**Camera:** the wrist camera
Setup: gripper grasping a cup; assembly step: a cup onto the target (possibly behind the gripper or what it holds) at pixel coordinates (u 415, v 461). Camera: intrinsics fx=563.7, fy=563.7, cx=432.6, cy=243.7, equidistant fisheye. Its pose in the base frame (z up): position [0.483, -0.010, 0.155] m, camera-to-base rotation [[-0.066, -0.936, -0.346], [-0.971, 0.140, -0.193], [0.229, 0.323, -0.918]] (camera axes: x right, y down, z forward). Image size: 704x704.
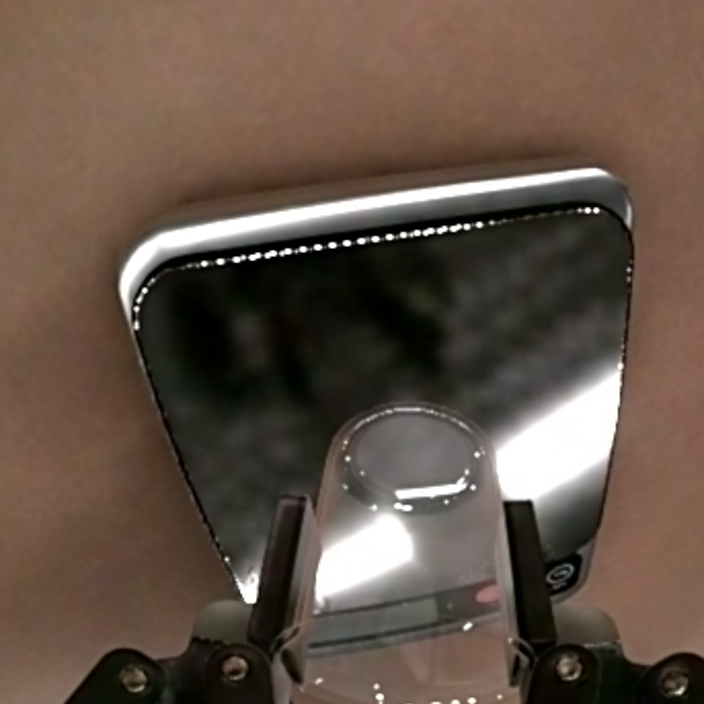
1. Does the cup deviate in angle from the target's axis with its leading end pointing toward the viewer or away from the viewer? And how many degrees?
Toward, 1 deg

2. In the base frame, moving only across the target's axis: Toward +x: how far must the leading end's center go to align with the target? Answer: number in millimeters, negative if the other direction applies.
-15.9

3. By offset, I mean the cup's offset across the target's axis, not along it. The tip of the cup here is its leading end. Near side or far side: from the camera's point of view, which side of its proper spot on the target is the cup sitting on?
Near side

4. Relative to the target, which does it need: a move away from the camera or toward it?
away

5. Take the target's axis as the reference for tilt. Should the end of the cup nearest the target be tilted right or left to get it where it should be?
left

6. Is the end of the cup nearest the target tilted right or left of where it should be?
right

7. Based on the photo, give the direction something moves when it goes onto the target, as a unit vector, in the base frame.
[0.00, 0.00, -1.00]

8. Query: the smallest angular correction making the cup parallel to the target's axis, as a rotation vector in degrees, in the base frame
[14, 3, 0]
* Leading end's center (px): (412, 457)
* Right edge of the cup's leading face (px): (490, 446)
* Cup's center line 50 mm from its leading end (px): (404, 624)

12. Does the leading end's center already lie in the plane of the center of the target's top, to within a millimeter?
No
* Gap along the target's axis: 15.8 mm
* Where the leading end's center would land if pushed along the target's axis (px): (401, 422)
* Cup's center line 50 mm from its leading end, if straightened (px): (464, 610)
